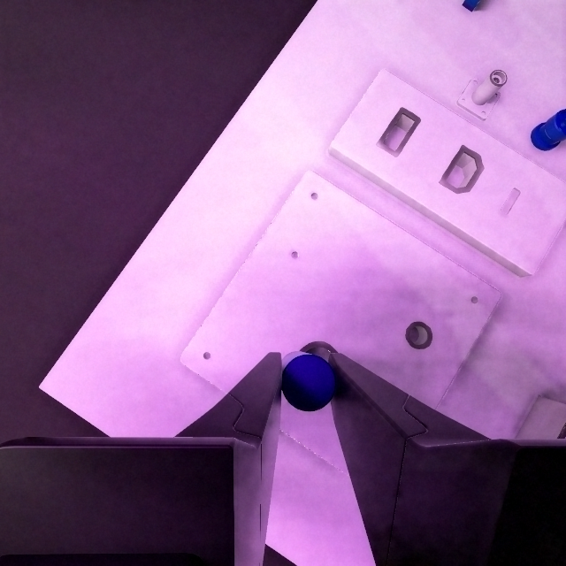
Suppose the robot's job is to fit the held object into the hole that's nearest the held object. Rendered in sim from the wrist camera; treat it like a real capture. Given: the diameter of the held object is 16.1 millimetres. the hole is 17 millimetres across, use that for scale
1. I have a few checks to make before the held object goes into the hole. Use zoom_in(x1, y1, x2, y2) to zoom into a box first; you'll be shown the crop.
zoom_in(220, 330, 350, 460)
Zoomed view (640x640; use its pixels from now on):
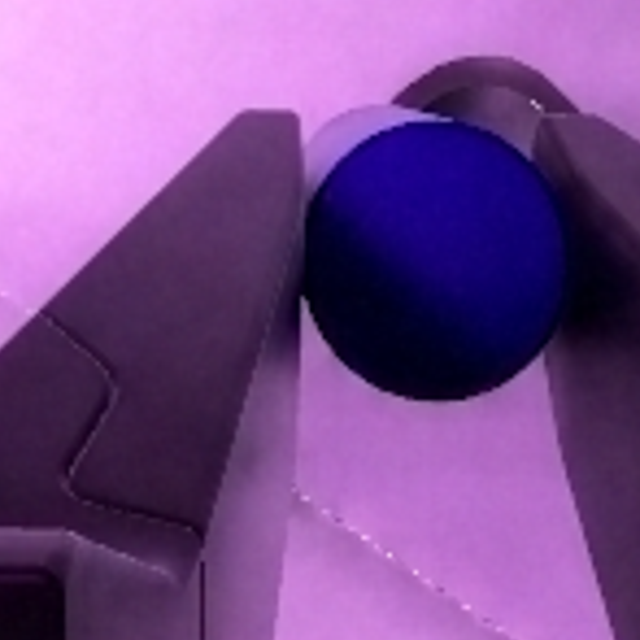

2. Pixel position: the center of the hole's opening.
[482, 178]

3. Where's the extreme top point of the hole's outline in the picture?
[481, 84]

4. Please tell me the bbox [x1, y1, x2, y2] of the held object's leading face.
[289, 105, 469, 290]

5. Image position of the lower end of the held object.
[379, 196]

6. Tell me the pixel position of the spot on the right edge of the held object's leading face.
[470, 196]

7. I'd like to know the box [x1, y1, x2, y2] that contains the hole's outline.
[390, 85, 573, 272]

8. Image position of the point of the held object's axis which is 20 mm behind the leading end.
[397, 216]

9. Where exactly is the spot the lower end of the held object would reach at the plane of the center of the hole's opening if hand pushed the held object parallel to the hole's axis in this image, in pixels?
[374, 184]

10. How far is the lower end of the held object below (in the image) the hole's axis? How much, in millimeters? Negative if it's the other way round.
0.5

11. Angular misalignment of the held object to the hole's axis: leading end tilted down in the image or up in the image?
down

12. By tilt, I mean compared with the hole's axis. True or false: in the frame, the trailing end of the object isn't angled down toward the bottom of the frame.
True

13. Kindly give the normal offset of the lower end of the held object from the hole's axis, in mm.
10.1 mm
